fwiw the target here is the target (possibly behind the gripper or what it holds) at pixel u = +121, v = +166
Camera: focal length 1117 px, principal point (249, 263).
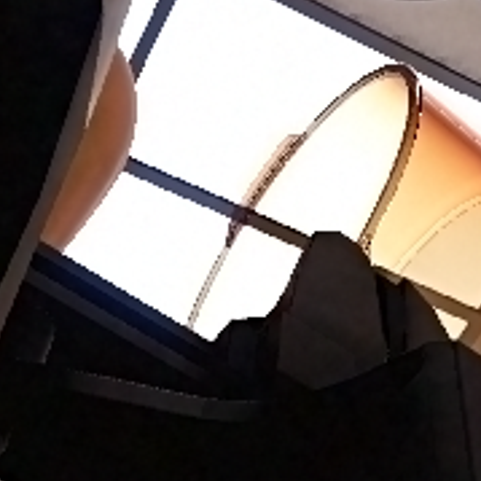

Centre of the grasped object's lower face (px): (281, 239)
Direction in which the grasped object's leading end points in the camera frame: [-0.82, -0.51, -0.25]
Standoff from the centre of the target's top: 34 mm
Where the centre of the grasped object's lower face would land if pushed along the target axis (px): (125, 171)

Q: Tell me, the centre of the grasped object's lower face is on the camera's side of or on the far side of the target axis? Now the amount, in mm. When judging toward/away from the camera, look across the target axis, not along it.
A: Can't tell exactly from this view: somewhere between 25 mm to the camera's side and 6 mm to the camera's side. I'd look again from closer, or from another side.
